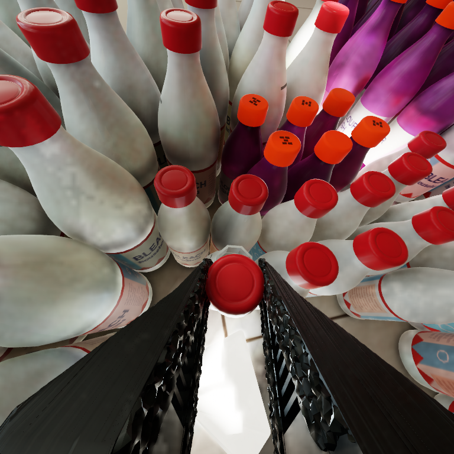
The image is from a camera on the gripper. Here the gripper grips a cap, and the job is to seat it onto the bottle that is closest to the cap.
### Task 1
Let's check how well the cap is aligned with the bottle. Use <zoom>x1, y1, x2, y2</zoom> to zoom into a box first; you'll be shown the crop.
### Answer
<zoom>140, 230, 290, 380</zoom>
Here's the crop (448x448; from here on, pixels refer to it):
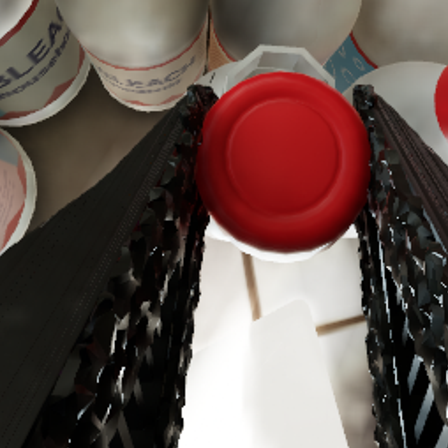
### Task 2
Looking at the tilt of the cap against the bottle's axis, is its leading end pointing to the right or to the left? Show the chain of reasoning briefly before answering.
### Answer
Leading end at (282, 171)
10 mm back along its center line: (282, 158)
If it were straight, that would be at (291, 164)
The difference has a component of 8.4 px to the left
At about 6.04 px/mm, that's 8.4 / 6.04 = 1.4 mm
Its rear end leans asin(1.4 / 10) = 8° that way, so its leading end points to the right
So: right
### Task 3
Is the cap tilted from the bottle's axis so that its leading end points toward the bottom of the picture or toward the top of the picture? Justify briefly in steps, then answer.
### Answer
Leading end at (282, 171)
10 mm back along its center line: (282, 158)
If it were straight, that would be at (291, 164)
The difference has a component of 5.6 px toward the top of the picture
At about 6.37 px/mm, that's 5.6 / 6.37 = 0.9 mm
Its rear end leans asin(0.9 / 10) = 5° that way, so its leading end points toward the bottom of the picture
So: down
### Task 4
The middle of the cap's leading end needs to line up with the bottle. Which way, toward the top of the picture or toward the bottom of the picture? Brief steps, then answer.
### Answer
Leading end at (282, 171), bottle at (281, 99)
Gap along the axis ≈ 5.5 mm
Pushed straight on, it lands at (278, 174)
Its miss has a component of 75.6 px toward the bottom of the picture
Scale that way ≈ 5.22 px/mm
Offset = 75.6 / 5.22 = 14.5 mm
So: up
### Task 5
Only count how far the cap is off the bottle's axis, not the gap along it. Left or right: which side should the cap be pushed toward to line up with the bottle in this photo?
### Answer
right
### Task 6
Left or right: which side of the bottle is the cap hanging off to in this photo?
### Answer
left
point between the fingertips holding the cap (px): (283, 113)
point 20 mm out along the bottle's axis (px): (298, 70)
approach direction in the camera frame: [-0.11, 0.42, 0.90]
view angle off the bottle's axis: 16°
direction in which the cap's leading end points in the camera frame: [0.03, 0.50, 0.86]
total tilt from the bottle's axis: 9°
